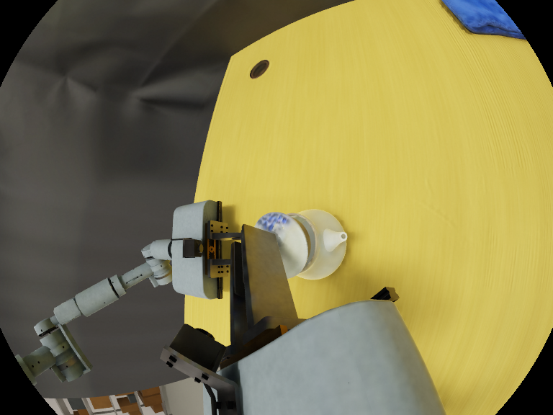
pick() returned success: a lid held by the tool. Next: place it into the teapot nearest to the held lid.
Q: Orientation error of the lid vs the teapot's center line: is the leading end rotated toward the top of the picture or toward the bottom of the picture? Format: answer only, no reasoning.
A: Up
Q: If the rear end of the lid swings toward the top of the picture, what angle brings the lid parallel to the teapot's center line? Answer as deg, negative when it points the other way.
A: 14
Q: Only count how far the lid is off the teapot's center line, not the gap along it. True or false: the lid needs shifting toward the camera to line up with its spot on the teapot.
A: False
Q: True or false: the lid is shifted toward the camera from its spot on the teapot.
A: True
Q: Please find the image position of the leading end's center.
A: (287, 242)
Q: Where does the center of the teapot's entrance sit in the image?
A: (289, 243)
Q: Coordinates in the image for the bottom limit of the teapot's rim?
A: (287, 272)
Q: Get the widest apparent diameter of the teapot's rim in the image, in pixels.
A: 57
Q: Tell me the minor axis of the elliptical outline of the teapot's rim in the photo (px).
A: 48
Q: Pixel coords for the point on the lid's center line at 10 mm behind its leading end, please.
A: (281, 245)
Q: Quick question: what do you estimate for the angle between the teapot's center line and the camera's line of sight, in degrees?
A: 33
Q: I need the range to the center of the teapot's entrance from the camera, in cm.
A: 20.9 cm
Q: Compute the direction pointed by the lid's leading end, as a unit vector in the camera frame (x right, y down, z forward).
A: [0.60, -0.08, 0.80]
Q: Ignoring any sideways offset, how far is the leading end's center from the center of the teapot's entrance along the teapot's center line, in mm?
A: 7 mm
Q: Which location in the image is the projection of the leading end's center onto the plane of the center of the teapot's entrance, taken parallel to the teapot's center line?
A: (291, 242)
